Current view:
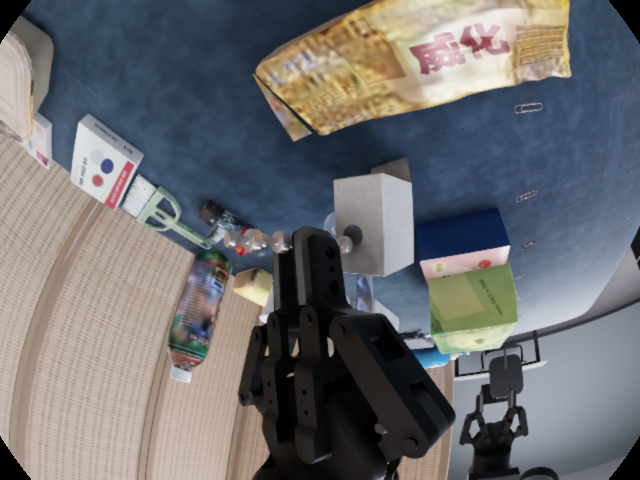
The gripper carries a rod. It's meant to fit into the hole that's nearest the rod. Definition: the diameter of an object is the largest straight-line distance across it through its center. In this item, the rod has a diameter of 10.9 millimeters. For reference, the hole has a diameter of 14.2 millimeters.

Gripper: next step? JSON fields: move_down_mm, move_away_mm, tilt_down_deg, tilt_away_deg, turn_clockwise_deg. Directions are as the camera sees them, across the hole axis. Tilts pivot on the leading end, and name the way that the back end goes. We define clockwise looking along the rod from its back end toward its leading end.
{"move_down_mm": -5.1, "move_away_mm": -4.1, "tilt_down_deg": 8, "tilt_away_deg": -6, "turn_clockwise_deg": 0}

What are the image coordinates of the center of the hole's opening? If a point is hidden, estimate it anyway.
[352, 235]

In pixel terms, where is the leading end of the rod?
[346, 245]

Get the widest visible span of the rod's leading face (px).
18 px

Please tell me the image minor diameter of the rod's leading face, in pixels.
13 px

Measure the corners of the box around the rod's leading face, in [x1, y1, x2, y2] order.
[339, 236, 353, 254]

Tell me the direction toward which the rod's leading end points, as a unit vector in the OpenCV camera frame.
[0.72, 0.04, 0.70]

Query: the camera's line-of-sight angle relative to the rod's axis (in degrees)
40°

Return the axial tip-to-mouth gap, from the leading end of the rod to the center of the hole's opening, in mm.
3 mm

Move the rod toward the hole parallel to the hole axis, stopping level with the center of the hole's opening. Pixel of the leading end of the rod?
[348, 244]
